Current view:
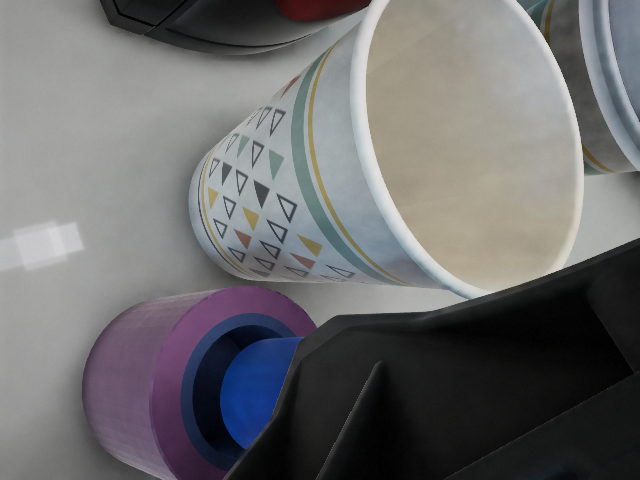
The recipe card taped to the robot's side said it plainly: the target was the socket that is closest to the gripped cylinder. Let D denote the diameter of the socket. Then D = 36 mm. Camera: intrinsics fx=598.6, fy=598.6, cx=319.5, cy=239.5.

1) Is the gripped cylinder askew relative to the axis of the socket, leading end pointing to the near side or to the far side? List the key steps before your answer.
If it were straight, the gripped cylinder would be seen about 33° from end-on
It's seen about 30° from end-on
Its rear end leans 33 - 30 = 3° to the near side, so its leading end points to the far side
Answer: Far side

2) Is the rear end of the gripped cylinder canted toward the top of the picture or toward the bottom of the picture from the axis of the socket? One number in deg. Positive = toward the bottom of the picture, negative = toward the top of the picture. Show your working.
Leading end at x=270, y=395
10 mm back along its center line: x=289, y=397
If it were straight, that would be at x=291, y=398
The difference has a component of 0.2 px toward the top of the picture
At about 4.08 px/mm, that's 0.2 / 4.08 = 0.0 mm
Its rear end leans asin(0.0 / 10) = 0° that way
Answer: 0

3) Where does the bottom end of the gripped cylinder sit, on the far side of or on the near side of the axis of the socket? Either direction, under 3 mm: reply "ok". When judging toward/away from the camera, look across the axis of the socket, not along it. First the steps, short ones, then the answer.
Leading end at x=270, y=395, socket at x=251, y=391
Gap along the axis ≈ 7.1 mm
Pushed straight in, it lands at x=256, y=393
Its miss has a component of 4.8 px to the far side
Scale that way ≈ 3.09 px/mm
Offset = 4.8 / 3.09 = 1.6 mm
Answer: ok

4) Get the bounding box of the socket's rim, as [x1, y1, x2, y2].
[192, 325, 303, 460]

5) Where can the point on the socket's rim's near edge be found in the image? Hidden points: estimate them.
x=192, y=383

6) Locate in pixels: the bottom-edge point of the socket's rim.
x=241, y=460

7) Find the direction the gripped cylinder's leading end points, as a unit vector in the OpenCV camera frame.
[-0.56, 0.15, 0.81]

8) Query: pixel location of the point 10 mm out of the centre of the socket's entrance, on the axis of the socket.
x=271, y=393

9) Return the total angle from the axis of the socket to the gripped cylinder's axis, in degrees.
3°
